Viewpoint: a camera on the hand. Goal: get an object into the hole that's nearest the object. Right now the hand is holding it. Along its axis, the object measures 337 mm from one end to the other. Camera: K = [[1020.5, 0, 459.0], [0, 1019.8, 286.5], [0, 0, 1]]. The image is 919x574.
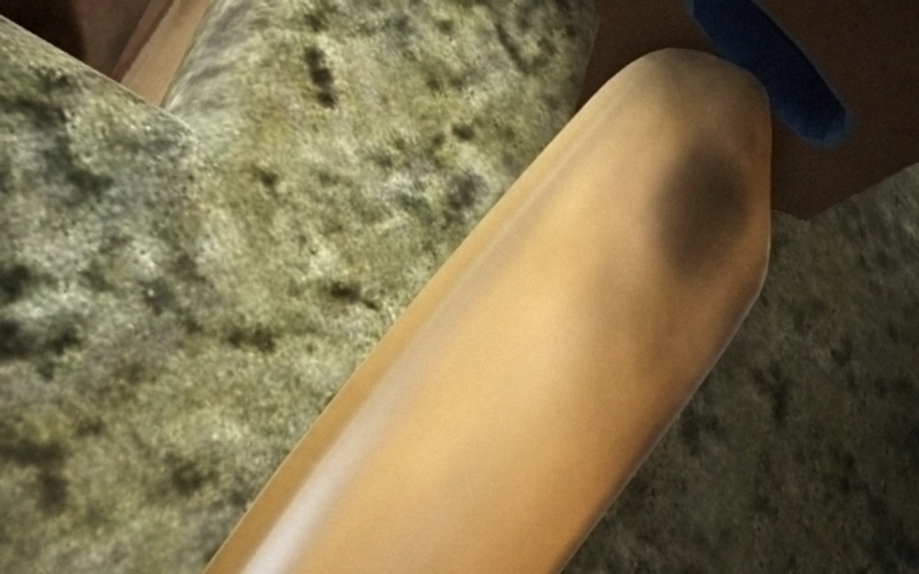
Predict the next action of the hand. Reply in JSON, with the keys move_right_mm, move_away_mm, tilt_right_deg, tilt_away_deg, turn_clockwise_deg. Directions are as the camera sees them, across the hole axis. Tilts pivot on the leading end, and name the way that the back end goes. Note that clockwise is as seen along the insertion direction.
{"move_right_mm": 2.2, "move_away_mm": -1.7, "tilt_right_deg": 3, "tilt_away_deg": 1, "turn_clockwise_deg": 0}
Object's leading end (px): [736, 93]
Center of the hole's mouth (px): [770, 62]
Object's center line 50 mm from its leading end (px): [597, 278]
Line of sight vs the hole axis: 32°
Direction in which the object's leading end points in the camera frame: [0.52, -0.58, 0.63]
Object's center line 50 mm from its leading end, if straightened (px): [616, 294]
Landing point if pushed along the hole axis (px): [753, 64]
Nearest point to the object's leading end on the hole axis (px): [753, 91]
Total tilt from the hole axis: 3°
